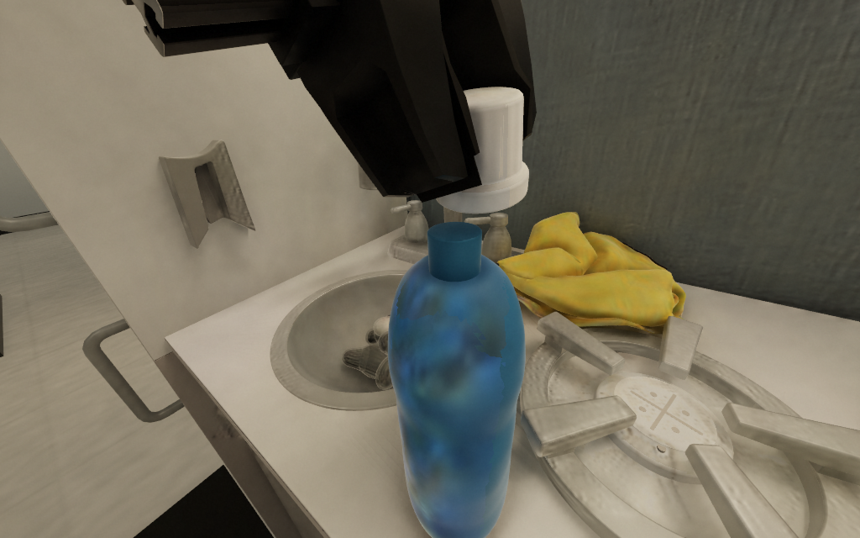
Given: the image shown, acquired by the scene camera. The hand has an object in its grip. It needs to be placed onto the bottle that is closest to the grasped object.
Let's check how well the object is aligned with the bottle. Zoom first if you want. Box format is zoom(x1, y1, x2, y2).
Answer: zoom(360, 60, 590, 290)
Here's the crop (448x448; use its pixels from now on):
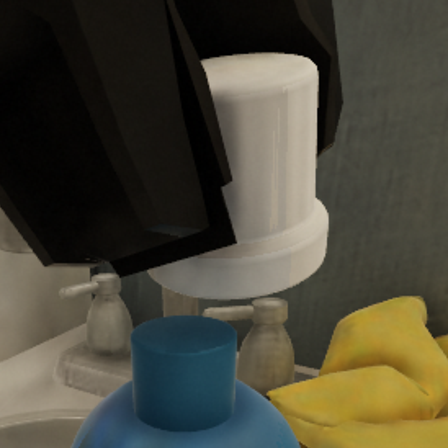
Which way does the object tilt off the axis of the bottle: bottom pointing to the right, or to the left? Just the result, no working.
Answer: right
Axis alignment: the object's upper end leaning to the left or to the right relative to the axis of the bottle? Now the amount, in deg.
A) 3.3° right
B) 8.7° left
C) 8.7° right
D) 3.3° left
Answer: D
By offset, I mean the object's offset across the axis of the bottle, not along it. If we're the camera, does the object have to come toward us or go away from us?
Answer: toward us
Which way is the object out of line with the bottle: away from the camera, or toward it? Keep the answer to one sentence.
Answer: It is out of line away from the camera.
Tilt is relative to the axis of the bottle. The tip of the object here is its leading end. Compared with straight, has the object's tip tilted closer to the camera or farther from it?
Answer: Farther from the camera.
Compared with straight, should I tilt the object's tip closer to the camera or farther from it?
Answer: Closer to the camera.
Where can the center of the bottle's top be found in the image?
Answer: (183, 331)
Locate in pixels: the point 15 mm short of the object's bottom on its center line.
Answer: (231, 146)
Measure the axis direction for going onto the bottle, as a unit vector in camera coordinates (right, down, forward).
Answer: [0.04, 0.88, 0.48]
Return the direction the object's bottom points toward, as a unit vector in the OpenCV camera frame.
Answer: [0.13, 0.75, 0.65]
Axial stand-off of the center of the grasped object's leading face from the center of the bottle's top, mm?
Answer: 9 mm
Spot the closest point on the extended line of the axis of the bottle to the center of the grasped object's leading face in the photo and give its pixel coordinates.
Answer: (183, 267)
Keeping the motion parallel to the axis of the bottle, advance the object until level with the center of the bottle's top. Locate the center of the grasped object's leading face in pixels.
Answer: (230, 316)
